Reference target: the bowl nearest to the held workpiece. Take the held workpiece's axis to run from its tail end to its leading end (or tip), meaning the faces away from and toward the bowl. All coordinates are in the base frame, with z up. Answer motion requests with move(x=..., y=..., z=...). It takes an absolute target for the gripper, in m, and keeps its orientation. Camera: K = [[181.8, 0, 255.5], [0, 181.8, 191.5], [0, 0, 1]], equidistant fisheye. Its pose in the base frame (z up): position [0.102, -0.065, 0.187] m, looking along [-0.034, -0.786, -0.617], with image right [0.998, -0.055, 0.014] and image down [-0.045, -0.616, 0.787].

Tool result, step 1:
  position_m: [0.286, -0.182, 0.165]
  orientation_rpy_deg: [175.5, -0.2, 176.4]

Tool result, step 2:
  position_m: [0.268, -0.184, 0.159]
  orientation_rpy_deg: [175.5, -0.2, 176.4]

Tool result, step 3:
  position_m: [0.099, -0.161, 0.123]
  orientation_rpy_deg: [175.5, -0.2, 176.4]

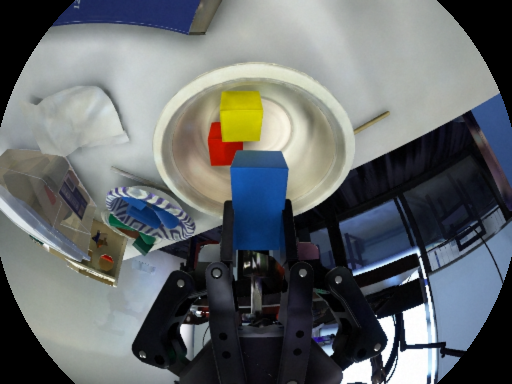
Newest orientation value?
[175.5, -0.2, 176.4]
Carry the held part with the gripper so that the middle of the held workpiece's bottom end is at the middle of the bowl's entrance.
move(x=0.096, y=-0.156, z=0.109)
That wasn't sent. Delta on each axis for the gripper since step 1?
[-0.187, 0.021, -0.042]
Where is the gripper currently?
[0.099, -0.161, 0.123]
